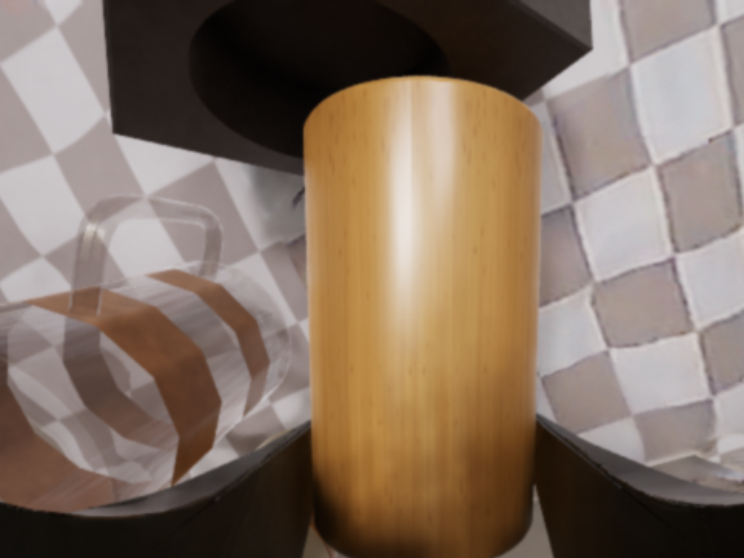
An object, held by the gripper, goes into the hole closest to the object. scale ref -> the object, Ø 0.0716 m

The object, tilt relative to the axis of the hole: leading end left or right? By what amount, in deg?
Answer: right, 3°

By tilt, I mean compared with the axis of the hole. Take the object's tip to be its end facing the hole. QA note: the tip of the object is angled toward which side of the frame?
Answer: Right

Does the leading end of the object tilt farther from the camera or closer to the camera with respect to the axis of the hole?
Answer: closer

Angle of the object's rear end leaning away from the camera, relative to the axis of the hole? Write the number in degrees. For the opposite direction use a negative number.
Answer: 6

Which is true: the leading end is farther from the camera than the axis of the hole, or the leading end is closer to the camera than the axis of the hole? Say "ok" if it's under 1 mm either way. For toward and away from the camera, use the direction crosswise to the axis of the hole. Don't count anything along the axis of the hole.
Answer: farther

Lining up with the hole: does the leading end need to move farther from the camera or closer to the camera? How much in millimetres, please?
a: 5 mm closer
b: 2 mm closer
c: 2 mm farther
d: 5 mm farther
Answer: a

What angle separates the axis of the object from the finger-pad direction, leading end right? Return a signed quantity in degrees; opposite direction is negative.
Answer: 1

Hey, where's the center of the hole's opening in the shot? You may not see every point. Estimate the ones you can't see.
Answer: (331, 101)

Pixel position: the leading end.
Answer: (424, 141)

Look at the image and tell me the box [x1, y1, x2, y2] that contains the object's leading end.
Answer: [305, 72, 541, 180]

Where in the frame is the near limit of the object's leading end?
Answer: (435, 72)

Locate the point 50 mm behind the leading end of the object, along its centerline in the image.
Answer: (424, 304)

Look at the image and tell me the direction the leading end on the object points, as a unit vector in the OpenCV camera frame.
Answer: [0.00, -1.00, -0.10]

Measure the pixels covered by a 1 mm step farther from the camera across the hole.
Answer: 2.3

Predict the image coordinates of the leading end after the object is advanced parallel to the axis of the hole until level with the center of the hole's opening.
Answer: (422, 111)
